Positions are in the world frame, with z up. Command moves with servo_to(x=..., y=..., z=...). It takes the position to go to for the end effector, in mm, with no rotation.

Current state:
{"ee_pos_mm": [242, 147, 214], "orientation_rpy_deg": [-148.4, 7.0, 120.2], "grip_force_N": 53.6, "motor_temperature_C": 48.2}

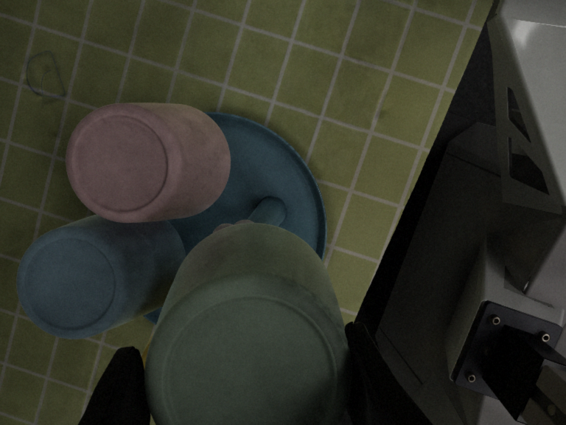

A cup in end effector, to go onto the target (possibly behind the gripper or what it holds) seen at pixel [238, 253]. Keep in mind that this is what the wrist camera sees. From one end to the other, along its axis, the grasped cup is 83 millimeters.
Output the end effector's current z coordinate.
214
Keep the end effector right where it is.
servo_to(x=242, y=147, z=214)
